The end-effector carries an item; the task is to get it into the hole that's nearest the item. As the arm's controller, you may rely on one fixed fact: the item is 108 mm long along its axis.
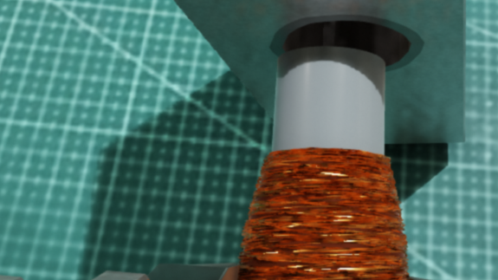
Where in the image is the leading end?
(331, 63)

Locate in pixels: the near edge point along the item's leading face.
(331, 46)

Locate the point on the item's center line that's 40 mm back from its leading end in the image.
(324, 244)

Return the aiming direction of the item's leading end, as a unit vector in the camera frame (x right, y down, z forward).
[0.03, -0.94, 0.33]

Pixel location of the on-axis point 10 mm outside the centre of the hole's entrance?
(345, 87)

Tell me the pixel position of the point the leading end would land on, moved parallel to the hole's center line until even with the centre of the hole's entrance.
(332, 46)

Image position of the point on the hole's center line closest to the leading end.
(346, 64)

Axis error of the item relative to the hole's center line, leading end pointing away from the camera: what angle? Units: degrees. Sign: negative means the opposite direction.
-5

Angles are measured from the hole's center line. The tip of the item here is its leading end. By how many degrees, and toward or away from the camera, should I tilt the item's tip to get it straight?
5 degrees, away from the camera.

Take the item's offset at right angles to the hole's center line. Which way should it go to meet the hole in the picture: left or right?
Right

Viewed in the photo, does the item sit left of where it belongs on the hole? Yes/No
Yes
